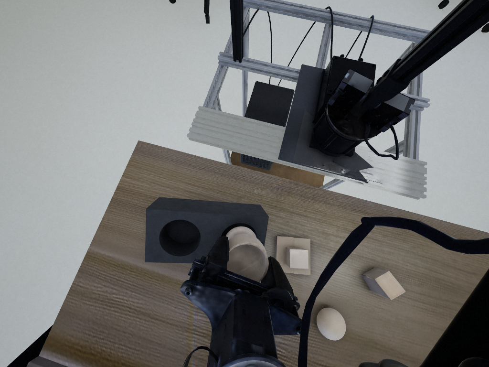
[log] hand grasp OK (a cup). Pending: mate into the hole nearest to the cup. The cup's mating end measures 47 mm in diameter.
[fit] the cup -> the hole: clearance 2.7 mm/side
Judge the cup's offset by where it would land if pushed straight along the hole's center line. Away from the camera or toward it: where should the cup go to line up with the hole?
Away from it
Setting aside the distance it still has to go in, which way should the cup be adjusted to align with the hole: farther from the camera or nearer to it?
Farther
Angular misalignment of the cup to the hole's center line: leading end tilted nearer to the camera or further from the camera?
Further
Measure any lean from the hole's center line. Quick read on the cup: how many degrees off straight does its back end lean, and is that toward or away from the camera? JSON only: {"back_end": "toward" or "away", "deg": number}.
{"back_end": "toward", "deg": 7.2}
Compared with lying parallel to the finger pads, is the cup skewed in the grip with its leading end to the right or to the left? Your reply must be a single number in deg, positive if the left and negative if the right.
-0.2
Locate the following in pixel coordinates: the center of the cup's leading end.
[240, 242]
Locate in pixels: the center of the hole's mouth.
[239, 240]
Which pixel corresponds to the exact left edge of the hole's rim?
[220, 245]
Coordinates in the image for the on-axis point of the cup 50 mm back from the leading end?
[244, 261]
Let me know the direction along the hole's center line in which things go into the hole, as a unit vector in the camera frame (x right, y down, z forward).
[-0.14, -0.20, 0.97]
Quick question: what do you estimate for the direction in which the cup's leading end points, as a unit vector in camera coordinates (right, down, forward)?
[-0.11, -0.08, 0.99]
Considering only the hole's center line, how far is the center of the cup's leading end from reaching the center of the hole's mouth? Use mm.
Can't tell exactly from this far: probably 0 to 22 mm. A closer look would help.
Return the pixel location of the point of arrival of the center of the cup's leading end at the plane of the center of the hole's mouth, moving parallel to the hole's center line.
[239, 237]
